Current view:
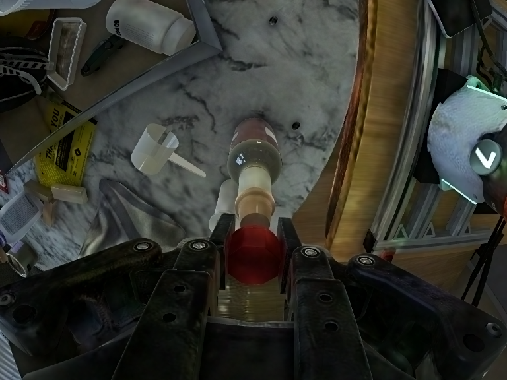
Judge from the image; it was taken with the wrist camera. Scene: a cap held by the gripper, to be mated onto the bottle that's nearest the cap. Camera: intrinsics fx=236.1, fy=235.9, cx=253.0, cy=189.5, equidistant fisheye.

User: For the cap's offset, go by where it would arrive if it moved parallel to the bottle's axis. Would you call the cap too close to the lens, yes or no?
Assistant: Yes

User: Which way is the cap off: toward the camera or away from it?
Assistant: Toward the camera, 8.7 mm.

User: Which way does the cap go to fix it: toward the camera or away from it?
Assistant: Away from the camera, 8.7 mm.
